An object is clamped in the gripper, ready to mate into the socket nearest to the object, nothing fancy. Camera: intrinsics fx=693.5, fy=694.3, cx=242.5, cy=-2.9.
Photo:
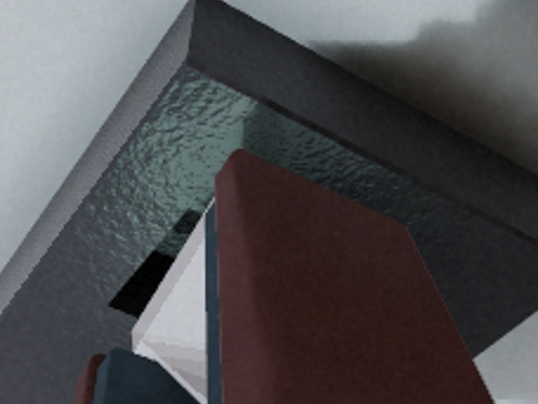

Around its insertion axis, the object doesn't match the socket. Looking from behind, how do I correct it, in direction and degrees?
Clockwise by 4°
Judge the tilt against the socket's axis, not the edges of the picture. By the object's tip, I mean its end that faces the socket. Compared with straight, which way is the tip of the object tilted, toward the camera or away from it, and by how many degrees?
Away from the camera, 2°
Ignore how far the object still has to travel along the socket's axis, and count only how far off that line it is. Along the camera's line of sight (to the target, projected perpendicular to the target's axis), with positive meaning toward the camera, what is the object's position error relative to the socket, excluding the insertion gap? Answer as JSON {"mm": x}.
{"mm": 11.2}
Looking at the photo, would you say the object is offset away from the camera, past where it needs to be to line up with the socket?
No
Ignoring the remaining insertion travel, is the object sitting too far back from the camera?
No.
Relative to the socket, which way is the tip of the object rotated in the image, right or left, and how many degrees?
Left, 14 degrees
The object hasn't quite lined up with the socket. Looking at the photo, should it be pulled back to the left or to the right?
It should be pulled back to the left.
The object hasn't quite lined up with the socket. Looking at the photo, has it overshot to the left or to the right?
It has overshot to the right.
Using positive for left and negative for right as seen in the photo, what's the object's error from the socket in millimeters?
-4.4 mm
